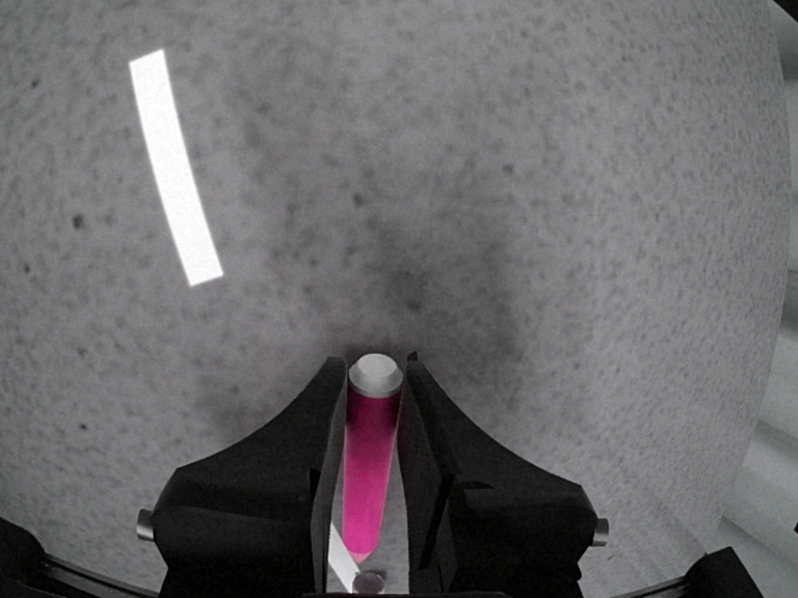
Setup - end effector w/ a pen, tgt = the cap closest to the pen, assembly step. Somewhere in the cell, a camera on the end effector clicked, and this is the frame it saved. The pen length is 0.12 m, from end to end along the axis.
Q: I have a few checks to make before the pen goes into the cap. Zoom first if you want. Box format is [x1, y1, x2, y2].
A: [320, 488, 430, 598]
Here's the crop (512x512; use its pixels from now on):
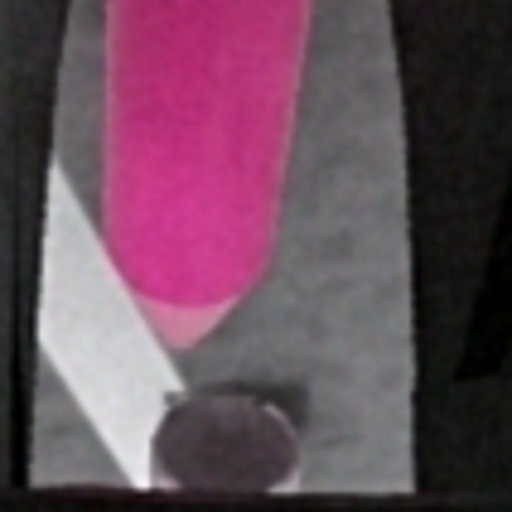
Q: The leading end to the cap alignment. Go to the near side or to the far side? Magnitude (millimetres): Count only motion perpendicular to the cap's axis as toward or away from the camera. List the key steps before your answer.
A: Leading end at (179, 337), cap at (226, 448)
Gap along the axis ≈ 16.9 mm
Pushed straight in, it lands at (174, 426)
Its miss has a component of 18.5 px to the far side
Scale that way ≈ 7.19 px/mm
Offset = 18.5 / 7.19 = 2.6 mm
Answer: 2.6 mm to the near side
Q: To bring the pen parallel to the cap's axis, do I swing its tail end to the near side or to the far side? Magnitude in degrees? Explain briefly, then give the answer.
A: If it were straight, the pen would be seen about 37° from end-on
It's seen about 26° from end-on
Its tail end leans 37 - 26 = 11° to the near side, so its leading end points to the far side
Answer: 11 degrees to the far side
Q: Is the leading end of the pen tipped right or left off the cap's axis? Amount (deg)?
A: 1 degree left
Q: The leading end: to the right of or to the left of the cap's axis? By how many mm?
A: 5.6 mm left
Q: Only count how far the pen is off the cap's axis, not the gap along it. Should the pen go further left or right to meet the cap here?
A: right
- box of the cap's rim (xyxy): [158, 397, 293, 501]
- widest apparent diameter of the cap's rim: 136 px
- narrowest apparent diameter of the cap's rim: 103 px
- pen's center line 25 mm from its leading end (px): (188, 226)
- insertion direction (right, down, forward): [-0.09, 0.96, 0.28]
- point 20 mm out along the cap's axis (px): (234, 343)
